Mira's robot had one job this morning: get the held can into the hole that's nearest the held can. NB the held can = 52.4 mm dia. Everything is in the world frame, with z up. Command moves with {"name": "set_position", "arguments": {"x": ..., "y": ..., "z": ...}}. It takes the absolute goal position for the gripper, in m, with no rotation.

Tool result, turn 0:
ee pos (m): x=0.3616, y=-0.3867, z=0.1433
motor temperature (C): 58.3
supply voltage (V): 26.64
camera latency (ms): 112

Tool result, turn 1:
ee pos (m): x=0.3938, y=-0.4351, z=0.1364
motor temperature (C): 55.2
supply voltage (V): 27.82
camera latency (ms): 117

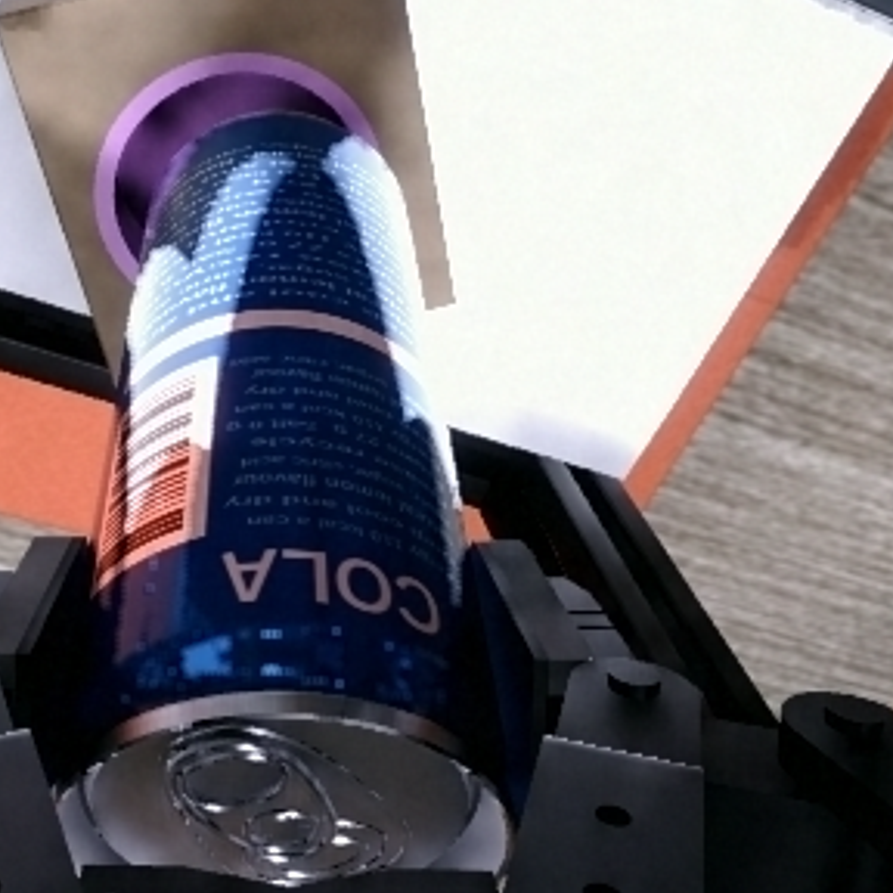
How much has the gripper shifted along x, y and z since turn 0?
x=0.0322, y=-0.0484, z=-0.0069

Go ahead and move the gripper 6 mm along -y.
{"name": "set_position", "arguments": {"x": 0.3938, "y": -0.4411, "z": 0.1364}}
